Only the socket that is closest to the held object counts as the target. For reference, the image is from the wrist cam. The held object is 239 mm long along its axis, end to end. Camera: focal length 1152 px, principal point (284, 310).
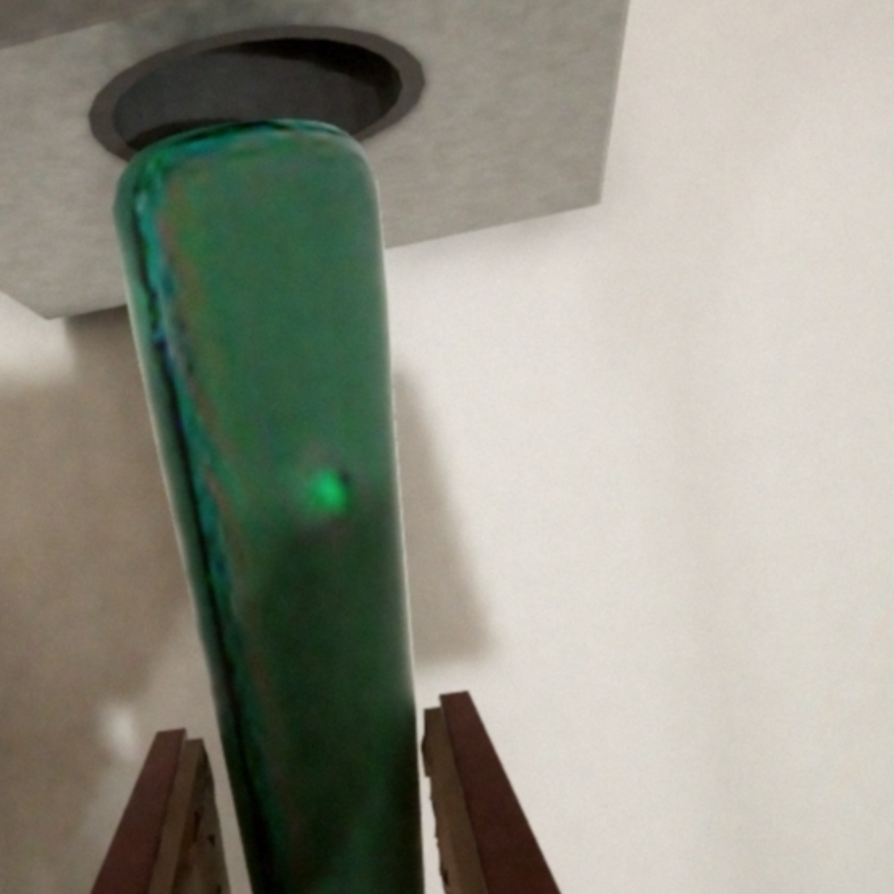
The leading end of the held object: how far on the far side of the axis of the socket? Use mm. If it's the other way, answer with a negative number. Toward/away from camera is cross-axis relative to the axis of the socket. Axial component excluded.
+1.9

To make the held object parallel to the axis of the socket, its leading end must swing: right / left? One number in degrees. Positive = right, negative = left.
0

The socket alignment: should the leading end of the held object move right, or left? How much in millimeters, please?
3.1 mm right

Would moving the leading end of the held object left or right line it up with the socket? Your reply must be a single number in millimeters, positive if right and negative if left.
+3.1

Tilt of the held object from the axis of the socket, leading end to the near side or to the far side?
near side
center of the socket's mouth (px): (258, 108)
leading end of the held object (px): (239, 153)
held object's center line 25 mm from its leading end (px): (267, 354)
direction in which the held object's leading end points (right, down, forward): [-0.14, -0.97, 0.20]
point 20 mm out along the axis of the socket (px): (282, 262)
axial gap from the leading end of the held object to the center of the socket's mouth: 4.7 mm
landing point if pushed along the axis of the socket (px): (234, 118)
